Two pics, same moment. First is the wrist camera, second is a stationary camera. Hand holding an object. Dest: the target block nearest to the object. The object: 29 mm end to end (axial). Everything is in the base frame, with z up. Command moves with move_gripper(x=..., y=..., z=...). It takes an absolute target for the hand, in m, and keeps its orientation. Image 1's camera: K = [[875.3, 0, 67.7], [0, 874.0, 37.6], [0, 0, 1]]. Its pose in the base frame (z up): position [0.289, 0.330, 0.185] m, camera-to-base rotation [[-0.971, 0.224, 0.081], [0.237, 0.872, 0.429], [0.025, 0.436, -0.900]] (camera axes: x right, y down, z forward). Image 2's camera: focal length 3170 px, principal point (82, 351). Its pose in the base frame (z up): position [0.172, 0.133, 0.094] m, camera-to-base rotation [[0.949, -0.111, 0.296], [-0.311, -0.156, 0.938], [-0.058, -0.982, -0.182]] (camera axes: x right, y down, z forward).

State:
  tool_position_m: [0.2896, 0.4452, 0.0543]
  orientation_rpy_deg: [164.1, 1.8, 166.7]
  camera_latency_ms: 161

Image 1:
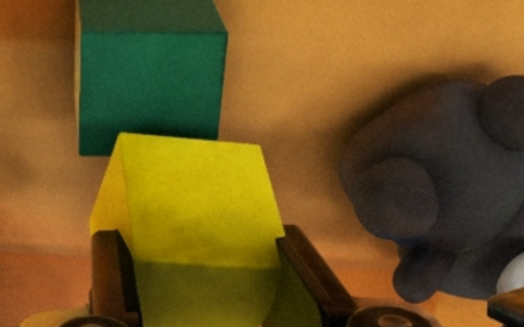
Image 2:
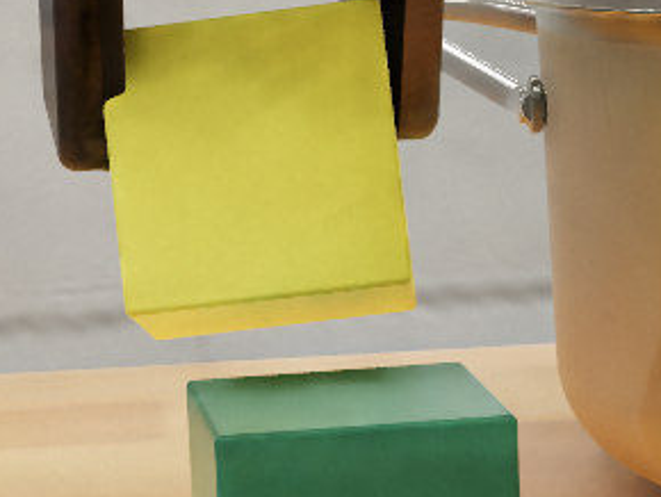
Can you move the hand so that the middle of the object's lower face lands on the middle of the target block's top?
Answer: move_gripper(x=0.2896, y=0.4276, z=0.0485)

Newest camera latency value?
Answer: 161 ms
